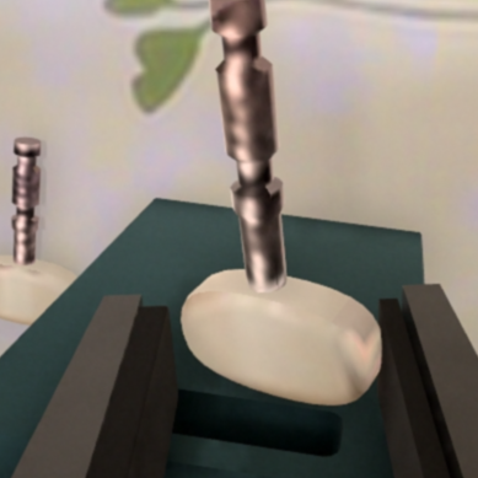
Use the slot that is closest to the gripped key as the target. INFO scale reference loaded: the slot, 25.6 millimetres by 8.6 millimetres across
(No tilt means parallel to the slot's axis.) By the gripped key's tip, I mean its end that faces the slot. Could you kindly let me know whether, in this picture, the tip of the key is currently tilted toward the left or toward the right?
The tip is tilted toward the right.

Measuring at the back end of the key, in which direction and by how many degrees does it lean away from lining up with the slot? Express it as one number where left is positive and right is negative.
+10°

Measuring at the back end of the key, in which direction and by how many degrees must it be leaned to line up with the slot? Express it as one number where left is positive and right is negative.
-10°

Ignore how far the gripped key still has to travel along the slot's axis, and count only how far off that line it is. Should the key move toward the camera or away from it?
toward

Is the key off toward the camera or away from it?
away

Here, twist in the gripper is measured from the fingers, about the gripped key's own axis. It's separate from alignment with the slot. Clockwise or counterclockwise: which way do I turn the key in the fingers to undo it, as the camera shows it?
counterclockwise

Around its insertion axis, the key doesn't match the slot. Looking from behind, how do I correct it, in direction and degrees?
Counter-clockwise by 20°

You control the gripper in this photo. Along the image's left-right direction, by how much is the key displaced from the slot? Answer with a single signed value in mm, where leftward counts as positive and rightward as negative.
-6 mm

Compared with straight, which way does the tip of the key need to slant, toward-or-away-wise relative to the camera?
Toward the camera

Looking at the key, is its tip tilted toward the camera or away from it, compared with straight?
away

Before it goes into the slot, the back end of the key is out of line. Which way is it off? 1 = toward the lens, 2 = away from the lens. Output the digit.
1
